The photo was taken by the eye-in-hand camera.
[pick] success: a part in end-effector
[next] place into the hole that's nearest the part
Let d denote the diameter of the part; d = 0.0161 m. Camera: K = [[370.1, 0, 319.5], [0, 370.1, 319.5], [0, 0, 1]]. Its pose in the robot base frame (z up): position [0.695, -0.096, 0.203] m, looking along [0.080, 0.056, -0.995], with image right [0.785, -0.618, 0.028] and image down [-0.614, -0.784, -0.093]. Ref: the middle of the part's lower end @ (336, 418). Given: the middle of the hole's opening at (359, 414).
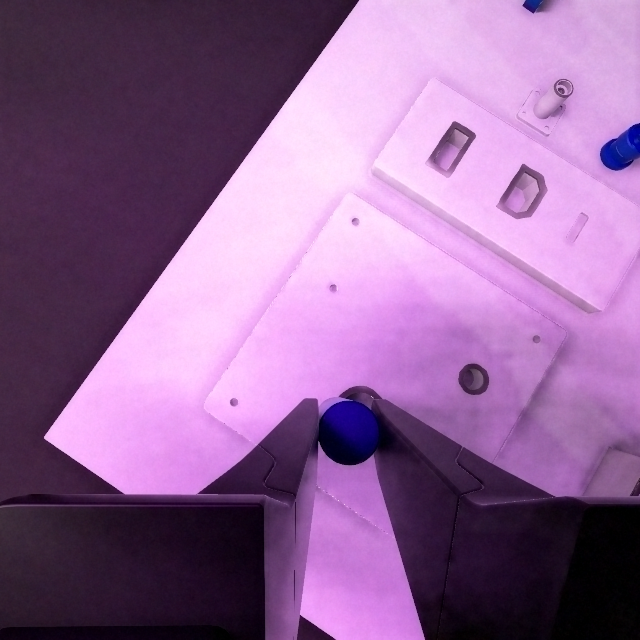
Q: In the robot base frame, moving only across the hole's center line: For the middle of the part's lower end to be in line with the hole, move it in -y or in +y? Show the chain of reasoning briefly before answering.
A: Move right ≈ 10.1 mm, along [0.79, -0.62, 0.00]
Move down in the image ≈ -0.5 mm, along [-0.62, -0.79, 0.00]
y: 10.1 × -0.62 + -0.5 × -0.79 = -5.9 mm
Final answer: -y
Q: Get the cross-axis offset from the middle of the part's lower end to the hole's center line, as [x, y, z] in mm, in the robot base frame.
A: [8.2, -5.8, 0.0]
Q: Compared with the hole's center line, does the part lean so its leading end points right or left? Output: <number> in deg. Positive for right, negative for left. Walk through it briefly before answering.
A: Leading end at (336, 418)
30 mm back along its center line: (343, 425)
If it were straight, that would be at (343, 435)
The difference has a component of 0.2 px left
At about 3.27 px/mm, that's 0.2 / 3.27 = 0.1 mm
Its tail end leans asin(0.1 / 30) = 0° that way
Final answer: 0
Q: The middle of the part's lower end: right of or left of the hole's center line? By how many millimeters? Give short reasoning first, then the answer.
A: Leading end at (336, 418), hole at (359, 414)
Gap along the axis ≈ 6.6 mm
Pushed straight in, it lands at (335, 415)
Its miss has a component of 24.9 px left
Scale that way ≈ 2.47 px/mm
Offset = 24.9 / 2.47 = 10.1 mm
Final answer: left, 10.1 mm
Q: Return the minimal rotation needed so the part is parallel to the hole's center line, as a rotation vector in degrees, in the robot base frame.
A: [4, -3, 0]
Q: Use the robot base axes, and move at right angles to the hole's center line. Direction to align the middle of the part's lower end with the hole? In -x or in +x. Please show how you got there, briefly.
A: Move right ≈ 10.1 mm, along [0.79, -0.62, 0.00]
Move down in the image ≈ -0.5 mm, along [-0.62, -0.79, 0.00]
x: 10.1 × 0.79 + -0.5 × -0.62 = 8.3 mm
Final answer: +x
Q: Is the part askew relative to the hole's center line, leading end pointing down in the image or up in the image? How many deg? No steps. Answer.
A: down, 5°
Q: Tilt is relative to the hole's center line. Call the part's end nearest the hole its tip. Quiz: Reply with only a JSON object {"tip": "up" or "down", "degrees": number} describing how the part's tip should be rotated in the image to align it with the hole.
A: {"tip": "up", "degrees": 5}
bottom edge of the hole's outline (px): (360, 435)
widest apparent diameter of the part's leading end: 43 px
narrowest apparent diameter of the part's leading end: 41 px
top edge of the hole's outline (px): (359, 392)
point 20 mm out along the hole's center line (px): (367, 423)
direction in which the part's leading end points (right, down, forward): [-0.03, 0.19, 0.98]
